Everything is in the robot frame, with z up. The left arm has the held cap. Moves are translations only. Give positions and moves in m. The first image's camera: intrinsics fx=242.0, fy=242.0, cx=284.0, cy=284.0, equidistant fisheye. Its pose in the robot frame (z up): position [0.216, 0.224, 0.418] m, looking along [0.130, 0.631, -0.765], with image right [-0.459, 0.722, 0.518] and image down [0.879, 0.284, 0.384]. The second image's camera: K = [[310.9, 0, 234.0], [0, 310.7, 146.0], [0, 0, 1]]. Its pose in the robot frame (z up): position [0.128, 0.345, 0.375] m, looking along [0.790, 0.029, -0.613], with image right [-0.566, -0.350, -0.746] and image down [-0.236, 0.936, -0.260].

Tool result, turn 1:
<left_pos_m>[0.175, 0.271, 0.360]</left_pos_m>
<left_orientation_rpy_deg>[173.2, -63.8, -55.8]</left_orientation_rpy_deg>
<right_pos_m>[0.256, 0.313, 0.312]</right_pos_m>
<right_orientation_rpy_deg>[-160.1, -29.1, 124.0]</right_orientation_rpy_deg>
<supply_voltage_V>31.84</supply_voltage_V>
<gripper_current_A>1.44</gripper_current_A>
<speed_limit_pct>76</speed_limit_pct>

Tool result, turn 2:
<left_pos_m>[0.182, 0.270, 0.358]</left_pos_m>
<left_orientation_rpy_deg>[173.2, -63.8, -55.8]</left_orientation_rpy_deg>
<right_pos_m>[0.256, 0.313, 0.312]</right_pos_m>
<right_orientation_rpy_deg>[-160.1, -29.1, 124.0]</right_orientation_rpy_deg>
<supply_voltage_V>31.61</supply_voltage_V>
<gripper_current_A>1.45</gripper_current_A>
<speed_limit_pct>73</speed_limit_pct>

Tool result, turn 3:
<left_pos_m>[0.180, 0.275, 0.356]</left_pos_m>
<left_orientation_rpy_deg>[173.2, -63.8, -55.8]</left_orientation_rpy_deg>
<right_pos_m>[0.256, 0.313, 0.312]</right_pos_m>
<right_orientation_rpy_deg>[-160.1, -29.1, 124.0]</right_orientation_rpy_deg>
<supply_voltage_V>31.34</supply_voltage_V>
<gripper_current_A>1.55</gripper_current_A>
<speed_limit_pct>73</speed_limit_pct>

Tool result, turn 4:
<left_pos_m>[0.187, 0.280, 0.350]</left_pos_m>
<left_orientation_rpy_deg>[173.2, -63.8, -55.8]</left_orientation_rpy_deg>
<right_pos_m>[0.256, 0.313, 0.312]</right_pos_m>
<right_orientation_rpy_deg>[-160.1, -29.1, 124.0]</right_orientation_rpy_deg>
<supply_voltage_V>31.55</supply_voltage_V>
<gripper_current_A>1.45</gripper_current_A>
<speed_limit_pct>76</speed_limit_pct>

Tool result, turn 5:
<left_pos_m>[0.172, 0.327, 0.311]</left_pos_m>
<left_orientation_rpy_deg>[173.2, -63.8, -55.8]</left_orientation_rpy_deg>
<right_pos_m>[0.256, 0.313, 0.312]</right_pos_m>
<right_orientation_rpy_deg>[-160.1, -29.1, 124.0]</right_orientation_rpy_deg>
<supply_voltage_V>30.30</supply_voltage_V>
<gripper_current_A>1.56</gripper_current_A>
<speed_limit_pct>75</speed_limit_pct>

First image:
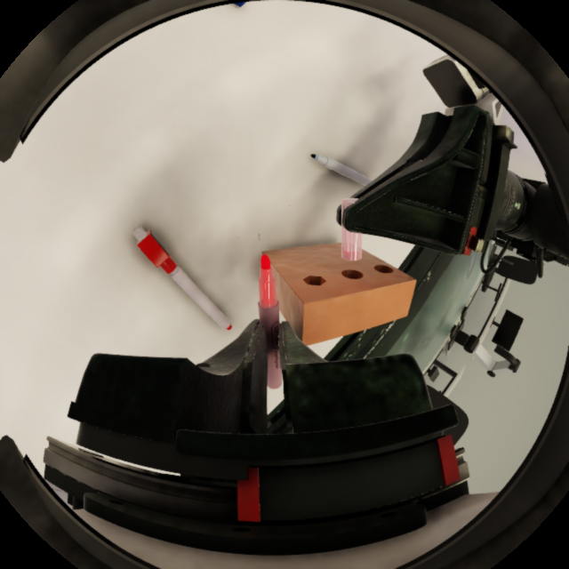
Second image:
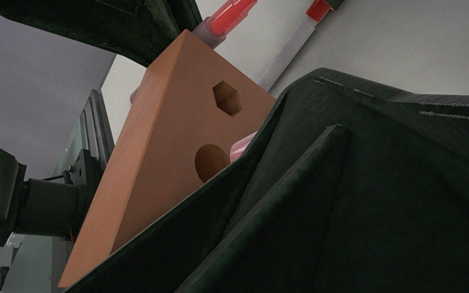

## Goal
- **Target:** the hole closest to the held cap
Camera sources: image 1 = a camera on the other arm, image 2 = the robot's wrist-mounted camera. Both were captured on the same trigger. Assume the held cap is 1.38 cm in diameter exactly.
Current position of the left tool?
[0.172, 0.327, 0.311]

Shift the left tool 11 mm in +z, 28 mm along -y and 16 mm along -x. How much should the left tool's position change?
[-0.016, -0.028, 0.011]

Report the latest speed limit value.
75%
